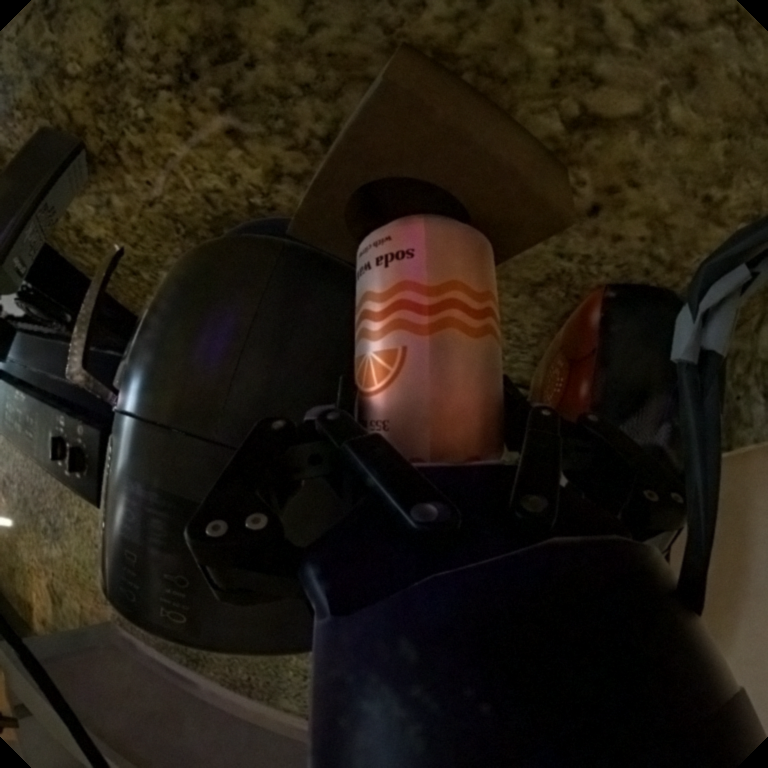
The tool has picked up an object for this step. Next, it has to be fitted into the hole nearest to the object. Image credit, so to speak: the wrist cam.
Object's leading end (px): (424, 238)
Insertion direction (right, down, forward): [0.20, -0.93, 0.30]
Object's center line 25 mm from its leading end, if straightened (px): (416, 277)
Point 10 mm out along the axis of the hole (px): (404, 240)
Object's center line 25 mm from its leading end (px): (426, 283)
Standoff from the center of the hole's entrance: 7 mm
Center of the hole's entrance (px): (407, 226)
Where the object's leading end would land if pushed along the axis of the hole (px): (426, 228)
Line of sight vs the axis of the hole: 48°

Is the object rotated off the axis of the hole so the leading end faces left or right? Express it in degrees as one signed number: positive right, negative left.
-12

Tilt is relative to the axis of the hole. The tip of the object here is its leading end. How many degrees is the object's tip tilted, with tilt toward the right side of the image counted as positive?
-12°
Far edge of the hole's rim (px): (400, 263)
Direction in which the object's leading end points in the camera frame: [0.00, -0.99, 0.11]

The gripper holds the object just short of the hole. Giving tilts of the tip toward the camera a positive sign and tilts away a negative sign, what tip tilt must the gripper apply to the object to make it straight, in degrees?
-11°

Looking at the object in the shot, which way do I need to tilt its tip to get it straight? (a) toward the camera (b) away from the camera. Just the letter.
b

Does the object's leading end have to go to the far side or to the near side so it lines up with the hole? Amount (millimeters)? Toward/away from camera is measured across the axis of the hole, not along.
2 mm to the far side

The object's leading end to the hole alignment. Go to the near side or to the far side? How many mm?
2 mm to the far side
